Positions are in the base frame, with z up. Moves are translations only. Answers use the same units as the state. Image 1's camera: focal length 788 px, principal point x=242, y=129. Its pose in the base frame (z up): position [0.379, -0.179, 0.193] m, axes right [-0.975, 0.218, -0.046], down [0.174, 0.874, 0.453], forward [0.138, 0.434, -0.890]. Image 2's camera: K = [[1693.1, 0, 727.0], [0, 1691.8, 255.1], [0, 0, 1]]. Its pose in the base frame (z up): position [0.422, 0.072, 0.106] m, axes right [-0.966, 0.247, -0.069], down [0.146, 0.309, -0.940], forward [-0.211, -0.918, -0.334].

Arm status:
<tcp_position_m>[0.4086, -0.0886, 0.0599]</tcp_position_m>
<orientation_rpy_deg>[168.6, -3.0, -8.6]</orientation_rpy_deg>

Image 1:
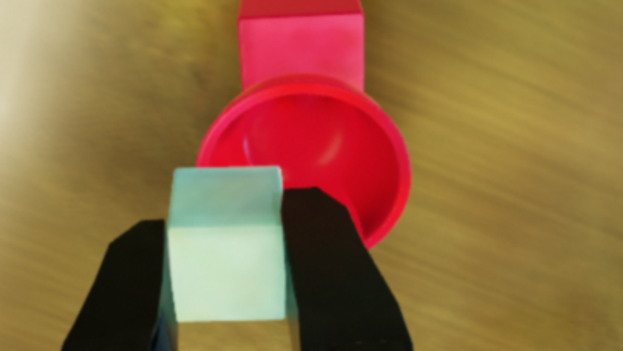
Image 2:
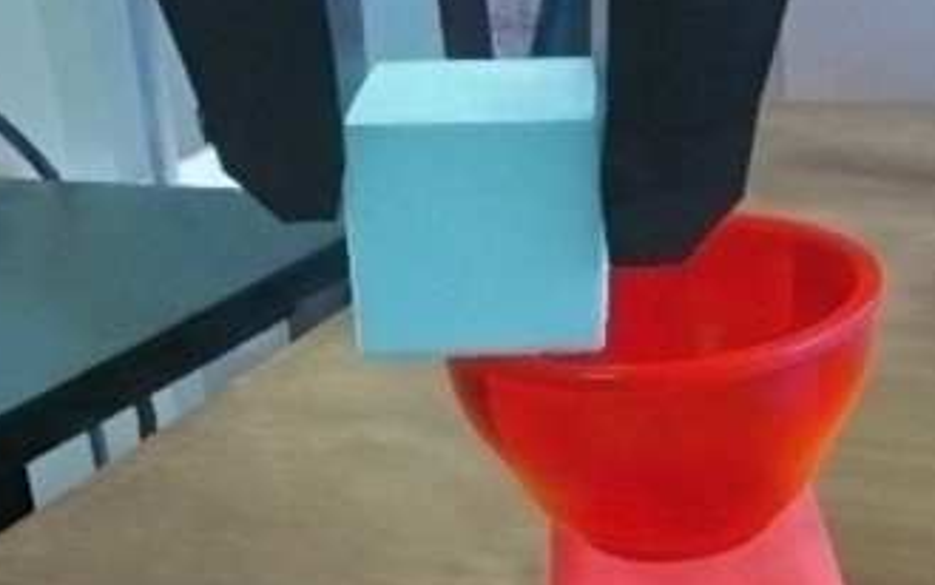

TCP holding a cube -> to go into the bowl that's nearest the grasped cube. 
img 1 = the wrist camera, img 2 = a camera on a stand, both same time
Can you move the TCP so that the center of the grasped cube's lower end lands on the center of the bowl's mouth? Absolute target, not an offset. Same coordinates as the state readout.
[0.3912, -0.0922, 0.0590]
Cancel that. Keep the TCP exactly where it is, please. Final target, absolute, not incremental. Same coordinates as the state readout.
[0.4086, -0.0886, 0.0599]
